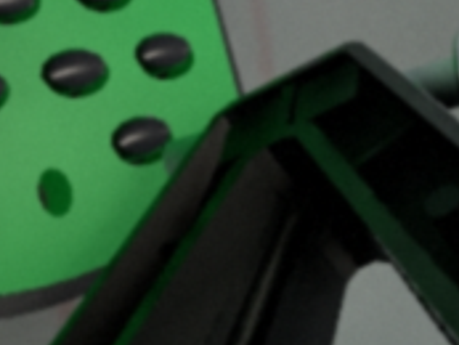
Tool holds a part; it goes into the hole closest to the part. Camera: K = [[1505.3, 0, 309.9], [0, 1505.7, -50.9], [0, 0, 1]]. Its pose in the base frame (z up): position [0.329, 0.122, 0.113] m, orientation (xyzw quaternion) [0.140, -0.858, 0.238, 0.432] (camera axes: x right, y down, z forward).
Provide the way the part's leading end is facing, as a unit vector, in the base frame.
[0.02, 0.02, -1.00]
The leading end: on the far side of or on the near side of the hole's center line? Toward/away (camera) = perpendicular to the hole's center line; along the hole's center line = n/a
Far side
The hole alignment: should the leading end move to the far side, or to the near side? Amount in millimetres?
Near side, 1.6 mm
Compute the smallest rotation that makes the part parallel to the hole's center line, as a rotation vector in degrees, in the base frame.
[-1, 1, 0]
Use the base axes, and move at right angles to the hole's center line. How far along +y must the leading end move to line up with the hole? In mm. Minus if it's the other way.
0.5
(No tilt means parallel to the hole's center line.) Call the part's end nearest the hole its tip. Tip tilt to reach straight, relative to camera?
1.6° away from the camera.
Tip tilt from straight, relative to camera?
1.6° toward the camera.
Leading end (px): [177, 162]
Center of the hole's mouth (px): [55, 192]
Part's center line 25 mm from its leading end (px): [432, 88]
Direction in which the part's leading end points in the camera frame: [-0.82, 0.29, 0.49]
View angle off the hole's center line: 47.3°
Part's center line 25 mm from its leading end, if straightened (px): [429, 91]
